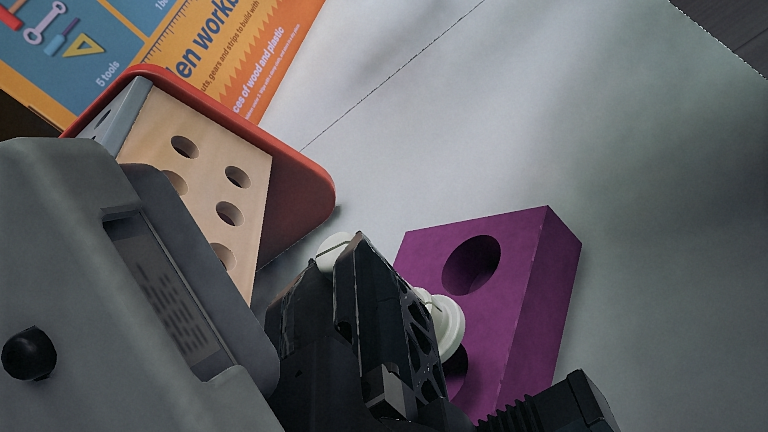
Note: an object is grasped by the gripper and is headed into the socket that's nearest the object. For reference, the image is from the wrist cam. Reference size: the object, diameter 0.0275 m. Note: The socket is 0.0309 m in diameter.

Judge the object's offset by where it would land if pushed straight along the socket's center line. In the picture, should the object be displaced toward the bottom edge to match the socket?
Yes
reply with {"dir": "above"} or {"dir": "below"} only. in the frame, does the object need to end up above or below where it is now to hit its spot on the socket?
{"dir": "below"}
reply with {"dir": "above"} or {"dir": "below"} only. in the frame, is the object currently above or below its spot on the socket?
{"dir": "above"}
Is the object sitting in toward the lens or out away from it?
in
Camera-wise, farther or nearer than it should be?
Nearer
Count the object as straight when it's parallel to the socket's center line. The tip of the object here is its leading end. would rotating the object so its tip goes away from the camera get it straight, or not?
no
